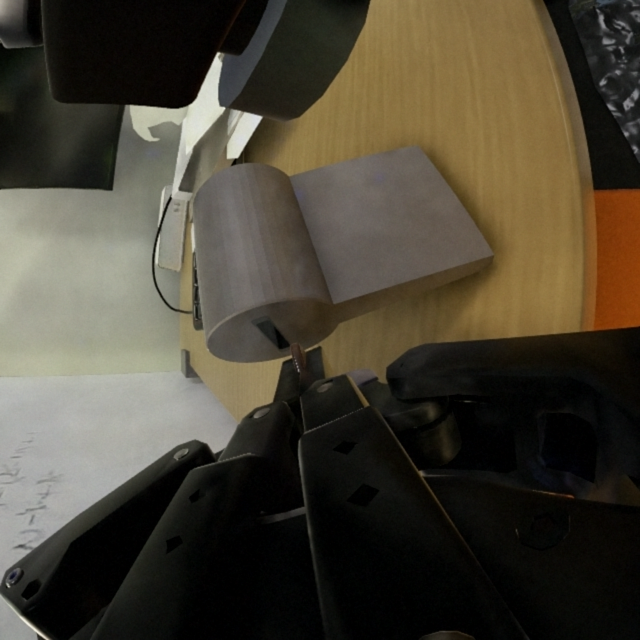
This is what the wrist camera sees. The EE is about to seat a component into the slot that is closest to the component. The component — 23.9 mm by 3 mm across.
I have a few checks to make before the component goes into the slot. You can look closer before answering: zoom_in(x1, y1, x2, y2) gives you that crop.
zoom_in(240, 270, 360, 390)
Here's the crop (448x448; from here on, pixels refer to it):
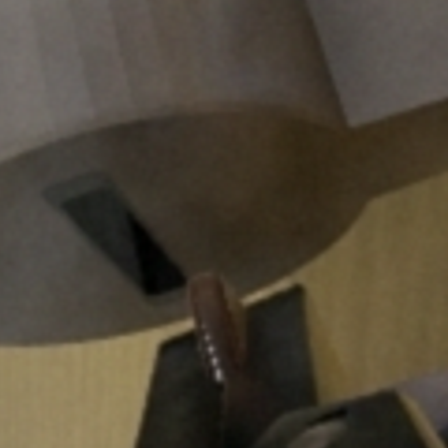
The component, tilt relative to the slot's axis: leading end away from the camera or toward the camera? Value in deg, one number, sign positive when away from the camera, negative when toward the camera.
1
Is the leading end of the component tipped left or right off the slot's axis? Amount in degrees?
0°
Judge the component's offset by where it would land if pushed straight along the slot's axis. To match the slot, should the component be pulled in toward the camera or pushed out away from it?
Pulled in
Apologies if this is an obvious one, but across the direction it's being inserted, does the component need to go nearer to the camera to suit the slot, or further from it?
nearer
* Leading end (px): [227, 305]
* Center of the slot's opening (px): [130, 247]
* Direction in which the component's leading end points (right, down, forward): [-0.28, -0.87, 0.42]
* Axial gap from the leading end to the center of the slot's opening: 6 mm
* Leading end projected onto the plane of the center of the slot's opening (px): [209, 240]
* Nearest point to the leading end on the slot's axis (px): [147, 314]
